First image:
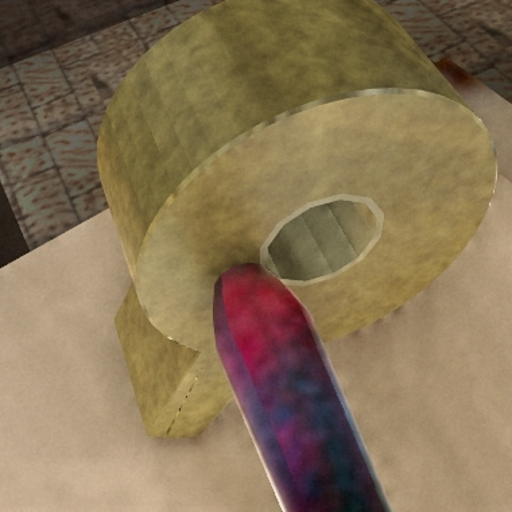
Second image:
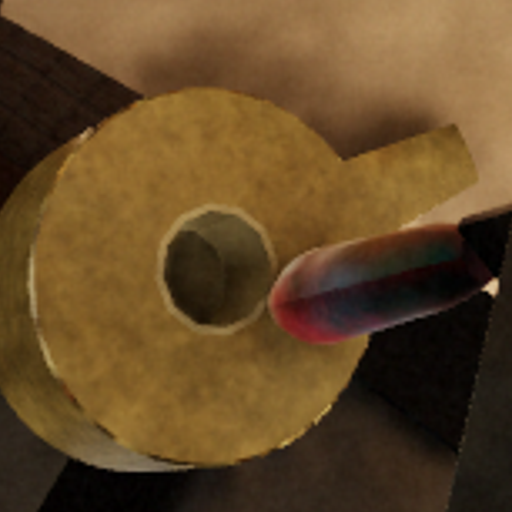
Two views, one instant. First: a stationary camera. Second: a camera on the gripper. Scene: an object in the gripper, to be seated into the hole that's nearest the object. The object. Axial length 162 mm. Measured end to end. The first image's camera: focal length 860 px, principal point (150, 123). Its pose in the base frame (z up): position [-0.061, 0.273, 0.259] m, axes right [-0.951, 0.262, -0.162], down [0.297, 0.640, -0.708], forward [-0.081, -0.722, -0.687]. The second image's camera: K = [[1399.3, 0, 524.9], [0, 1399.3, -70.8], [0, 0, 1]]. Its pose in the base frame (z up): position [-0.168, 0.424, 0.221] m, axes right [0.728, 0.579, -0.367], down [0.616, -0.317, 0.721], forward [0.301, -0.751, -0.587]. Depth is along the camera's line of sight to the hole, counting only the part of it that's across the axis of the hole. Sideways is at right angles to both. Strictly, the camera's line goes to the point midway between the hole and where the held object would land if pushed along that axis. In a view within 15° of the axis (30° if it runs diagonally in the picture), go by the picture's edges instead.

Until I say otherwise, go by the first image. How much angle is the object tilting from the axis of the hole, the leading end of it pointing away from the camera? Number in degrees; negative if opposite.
-1

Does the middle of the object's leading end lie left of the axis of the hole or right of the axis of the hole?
left

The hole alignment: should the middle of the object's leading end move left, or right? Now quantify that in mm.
right, 15 mm
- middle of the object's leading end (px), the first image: (241, 281)
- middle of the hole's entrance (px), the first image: (322, 242)
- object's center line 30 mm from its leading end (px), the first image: (308, 441)
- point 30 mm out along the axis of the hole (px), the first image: (404, 392)
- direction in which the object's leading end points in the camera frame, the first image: [-0.26, -0.65, 0.71]
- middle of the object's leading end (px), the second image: (293, 304)
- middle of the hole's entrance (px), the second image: (218, 268)
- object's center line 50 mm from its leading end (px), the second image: (443, 263)
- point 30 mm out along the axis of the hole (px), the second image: (294, 243)
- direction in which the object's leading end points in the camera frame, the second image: [-0.59, 0.32, 0.74]
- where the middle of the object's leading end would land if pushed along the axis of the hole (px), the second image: (290, 304)
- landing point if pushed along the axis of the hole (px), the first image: (239, 276)

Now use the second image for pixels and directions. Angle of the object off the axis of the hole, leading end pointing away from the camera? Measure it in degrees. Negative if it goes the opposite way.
-1

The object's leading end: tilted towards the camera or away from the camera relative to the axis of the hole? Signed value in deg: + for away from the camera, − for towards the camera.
-1
